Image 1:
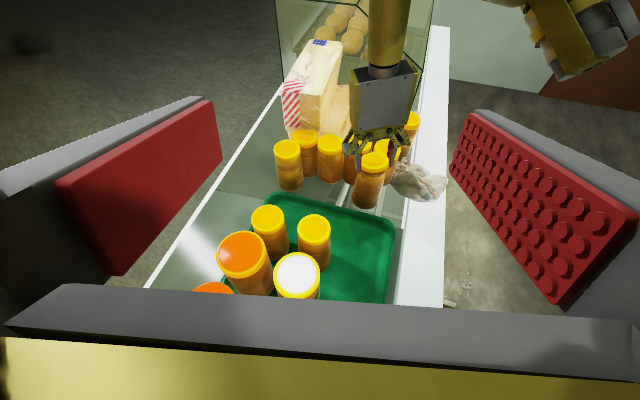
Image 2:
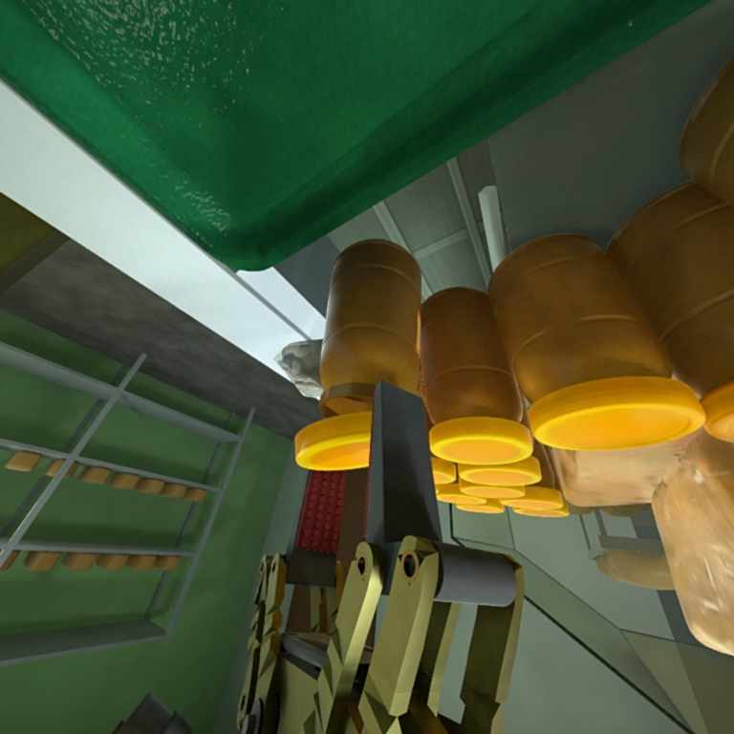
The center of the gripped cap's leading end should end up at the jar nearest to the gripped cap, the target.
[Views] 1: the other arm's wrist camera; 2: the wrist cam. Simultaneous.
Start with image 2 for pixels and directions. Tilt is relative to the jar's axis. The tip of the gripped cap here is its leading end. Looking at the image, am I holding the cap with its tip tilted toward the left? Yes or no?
Yes

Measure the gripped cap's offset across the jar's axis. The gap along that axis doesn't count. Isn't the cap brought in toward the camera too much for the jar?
Yes

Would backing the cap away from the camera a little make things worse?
No

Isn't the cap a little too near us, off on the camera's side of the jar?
Yes

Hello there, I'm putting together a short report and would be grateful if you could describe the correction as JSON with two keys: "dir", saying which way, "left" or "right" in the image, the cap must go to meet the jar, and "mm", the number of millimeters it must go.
{"dir": "right", "mm": 4.1}

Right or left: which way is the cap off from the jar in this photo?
It's off to the left.

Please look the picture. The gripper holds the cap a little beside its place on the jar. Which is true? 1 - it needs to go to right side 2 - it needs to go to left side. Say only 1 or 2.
1
